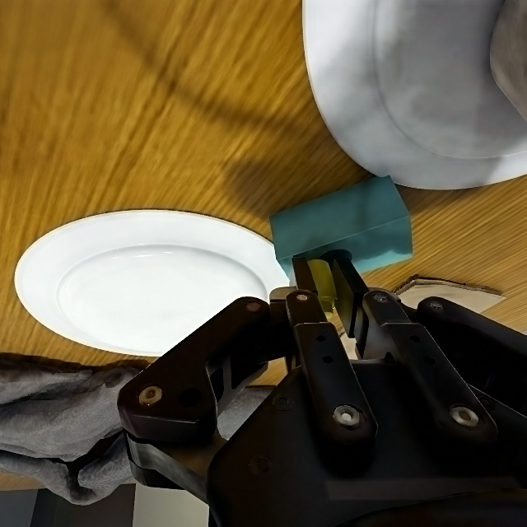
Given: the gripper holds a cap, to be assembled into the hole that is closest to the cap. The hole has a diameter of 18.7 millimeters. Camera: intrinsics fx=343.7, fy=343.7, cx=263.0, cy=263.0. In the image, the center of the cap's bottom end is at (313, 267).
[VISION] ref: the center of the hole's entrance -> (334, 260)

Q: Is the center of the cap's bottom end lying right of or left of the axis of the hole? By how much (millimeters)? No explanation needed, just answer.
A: left, 10.9 mm
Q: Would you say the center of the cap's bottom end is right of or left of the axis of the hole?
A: left
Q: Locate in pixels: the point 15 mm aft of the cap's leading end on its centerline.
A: (318, 293)
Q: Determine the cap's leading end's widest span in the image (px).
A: 30 px
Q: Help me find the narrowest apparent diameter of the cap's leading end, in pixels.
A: 15 px
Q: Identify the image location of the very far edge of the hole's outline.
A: (336, 270)
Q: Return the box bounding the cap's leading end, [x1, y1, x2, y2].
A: [298, 259, 328, 274]
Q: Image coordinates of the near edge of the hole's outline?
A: (331, 250)
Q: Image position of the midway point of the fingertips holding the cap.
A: (317, 274)
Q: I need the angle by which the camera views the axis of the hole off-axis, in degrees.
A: 56°
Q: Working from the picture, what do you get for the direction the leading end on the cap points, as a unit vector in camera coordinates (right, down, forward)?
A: [-0.08, -0.84, 0.53]
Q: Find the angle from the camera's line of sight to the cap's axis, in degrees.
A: 59°
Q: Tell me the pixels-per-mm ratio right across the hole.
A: 2.0
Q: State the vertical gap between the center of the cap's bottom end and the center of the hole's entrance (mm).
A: 2.8 mm
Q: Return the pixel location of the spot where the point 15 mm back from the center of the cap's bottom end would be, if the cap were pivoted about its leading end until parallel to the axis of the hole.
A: (320, 292)
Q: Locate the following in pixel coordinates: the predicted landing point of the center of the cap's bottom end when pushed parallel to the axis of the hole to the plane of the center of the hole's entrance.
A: (312, 262)
